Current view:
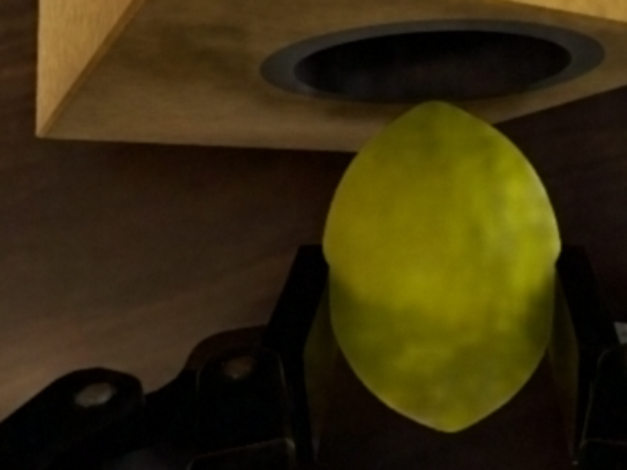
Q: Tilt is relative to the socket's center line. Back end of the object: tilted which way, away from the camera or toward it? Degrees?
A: Away from the camera, 8°
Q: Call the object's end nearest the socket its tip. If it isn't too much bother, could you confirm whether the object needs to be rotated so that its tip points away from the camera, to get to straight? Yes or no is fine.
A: Yes
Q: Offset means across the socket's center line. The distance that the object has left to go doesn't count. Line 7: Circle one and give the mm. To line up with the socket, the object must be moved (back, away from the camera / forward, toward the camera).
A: Forward, toward the camera, 15.0 mm
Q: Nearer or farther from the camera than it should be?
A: farther
